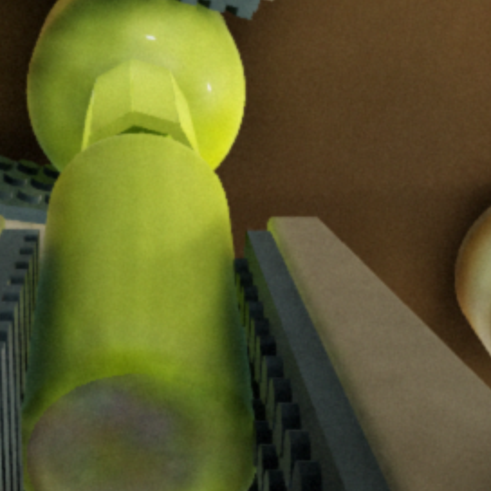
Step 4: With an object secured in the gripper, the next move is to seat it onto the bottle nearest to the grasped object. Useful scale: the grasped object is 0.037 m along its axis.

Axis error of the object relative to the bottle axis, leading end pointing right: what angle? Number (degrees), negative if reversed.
1
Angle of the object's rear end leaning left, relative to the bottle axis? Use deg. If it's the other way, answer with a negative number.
1
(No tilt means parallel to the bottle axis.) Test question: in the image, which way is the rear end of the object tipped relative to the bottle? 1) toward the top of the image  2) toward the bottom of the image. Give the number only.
2
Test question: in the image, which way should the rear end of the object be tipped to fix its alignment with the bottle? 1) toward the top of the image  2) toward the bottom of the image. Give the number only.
1
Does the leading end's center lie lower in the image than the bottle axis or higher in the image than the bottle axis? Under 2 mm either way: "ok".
ok
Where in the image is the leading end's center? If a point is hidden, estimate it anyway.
(138, 213)
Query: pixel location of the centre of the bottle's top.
(139, 173)
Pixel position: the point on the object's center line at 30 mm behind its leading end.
(136, 406)
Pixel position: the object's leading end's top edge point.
(137, 129)
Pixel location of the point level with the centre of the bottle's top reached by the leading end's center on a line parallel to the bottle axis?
(136, 178)
